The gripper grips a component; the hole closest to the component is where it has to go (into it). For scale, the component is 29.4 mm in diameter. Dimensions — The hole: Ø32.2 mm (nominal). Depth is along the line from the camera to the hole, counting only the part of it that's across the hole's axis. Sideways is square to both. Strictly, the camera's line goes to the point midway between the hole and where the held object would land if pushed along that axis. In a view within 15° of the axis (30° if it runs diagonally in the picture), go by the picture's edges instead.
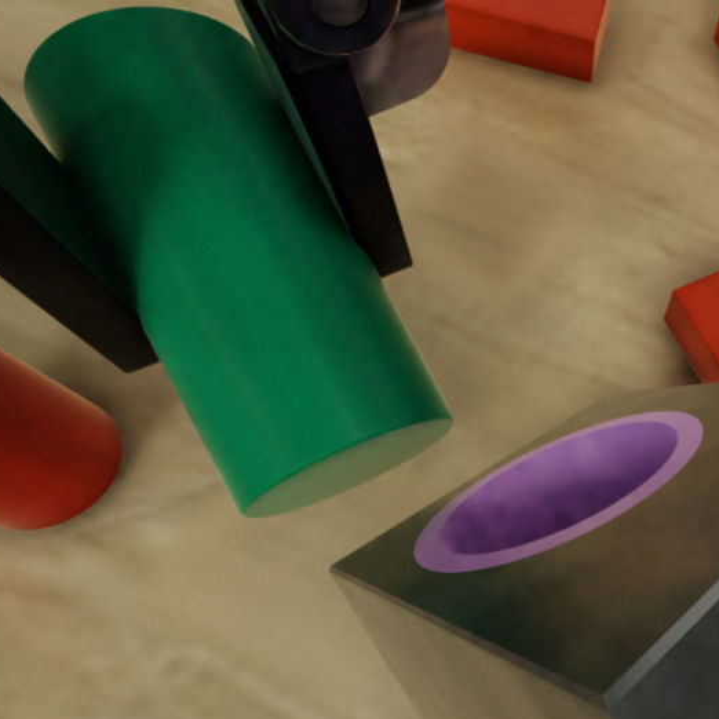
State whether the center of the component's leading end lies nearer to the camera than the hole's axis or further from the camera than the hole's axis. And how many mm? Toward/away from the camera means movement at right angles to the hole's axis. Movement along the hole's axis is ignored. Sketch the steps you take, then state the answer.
Leading end at (356, 468), hole at (558, 480)
Gap along the axis ≈ 9.4 mm
Pushed straight in, it lands at (389, 526)
Its miss has a component of 35.3 px further from the camera
Scale that way ≈ 2.08 px/mm
Offset = 35.3 / 2.08 = 17.0 mm
Answer: 17.0 mm further

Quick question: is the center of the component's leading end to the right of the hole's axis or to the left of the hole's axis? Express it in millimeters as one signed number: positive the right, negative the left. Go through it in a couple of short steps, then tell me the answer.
Leading end at (356, 468), hole at (558, 480)
Gap along the axis ≈ 9.4 mm
Pushed straight in, it lands at (389, 526)
Its miss has a component of 170.8 px to the left
Scale that way ≈ 7.76 px/mm
Offset = 170.8 / 7.76 = 22.0 mm
Answer: -22.0

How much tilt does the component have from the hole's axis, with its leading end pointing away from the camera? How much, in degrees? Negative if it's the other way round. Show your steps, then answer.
If it were straight, the component would be seen about 81° from end-on
It's seen about 100° from end-on
Its tail end leans 100 - 81 = 19° further from the camera, so its leading end points nearer to the camera
Answer: -19

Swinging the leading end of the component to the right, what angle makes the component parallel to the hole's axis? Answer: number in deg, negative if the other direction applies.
0
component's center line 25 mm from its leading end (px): (272, 308)
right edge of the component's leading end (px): (456, 421)
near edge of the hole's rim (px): (597, 512)
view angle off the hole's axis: 72°
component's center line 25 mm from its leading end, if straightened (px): (257, 295)
